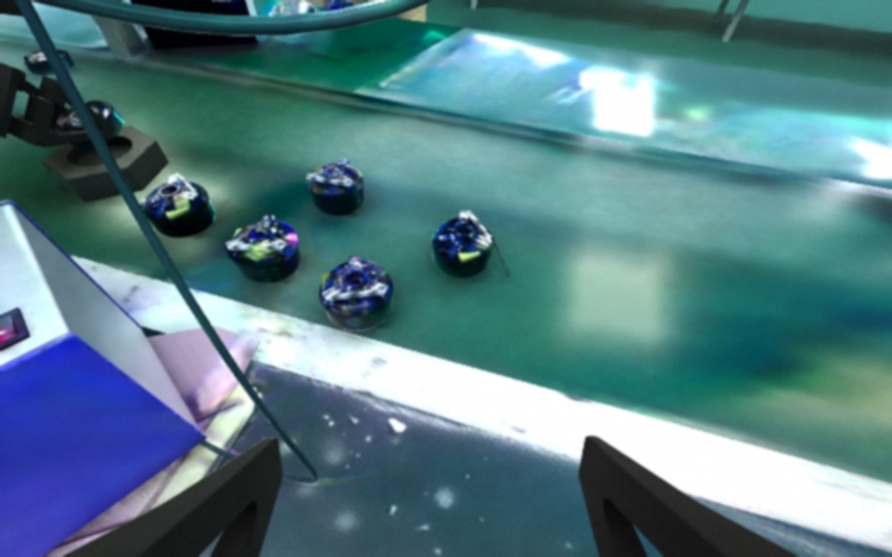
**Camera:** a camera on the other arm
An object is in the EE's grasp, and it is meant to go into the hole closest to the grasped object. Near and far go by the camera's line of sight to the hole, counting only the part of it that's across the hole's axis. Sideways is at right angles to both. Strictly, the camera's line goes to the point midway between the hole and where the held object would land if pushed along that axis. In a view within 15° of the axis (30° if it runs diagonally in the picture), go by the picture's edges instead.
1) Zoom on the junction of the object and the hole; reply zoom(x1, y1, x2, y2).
zoom(40, 60, 180, 200)
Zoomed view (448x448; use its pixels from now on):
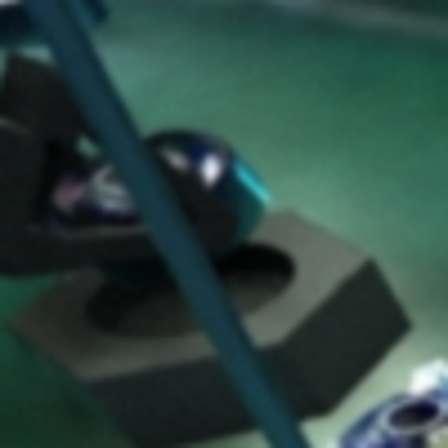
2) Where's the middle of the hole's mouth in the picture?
[193, 287]
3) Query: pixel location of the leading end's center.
[180, 226]
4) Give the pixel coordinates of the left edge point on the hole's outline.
[87, 320]
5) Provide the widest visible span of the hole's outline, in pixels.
215
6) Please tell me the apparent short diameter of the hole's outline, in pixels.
86
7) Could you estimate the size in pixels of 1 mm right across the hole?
3.1
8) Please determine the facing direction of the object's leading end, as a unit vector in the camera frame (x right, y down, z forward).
[0.05, 0.50, 0.87]
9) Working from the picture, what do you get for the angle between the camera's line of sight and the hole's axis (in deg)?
65
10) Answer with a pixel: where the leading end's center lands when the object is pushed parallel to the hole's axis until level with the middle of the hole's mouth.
[207, 264]
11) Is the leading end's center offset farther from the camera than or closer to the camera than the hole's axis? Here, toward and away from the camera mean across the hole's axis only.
Farther
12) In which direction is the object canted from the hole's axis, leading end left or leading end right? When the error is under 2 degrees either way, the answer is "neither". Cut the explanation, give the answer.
Right
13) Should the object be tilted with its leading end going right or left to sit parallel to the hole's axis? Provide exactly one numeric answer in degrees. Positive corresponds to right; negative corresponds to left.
-11
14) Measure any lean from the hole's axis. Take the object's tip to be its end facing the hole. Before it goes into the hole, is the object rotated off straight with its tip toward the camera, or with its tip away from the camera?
It's rotated with its tip away from the camera.
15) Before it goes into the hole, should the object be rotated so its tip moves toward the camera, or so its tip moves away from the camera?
It should be rotated so its tip moves toward the camera.
